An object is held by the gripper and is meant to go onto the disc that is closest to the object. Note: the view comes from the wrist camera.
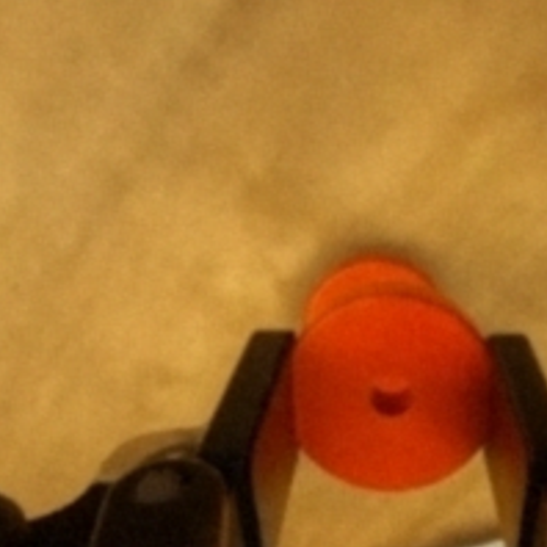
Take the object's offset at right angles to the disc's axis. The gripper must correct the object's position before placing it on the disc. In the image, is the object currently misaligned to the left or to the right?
To the right

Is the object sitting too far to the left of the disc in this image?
No

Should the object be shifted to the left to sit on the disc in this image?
Yes

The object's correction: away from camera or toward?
Away from the camera.
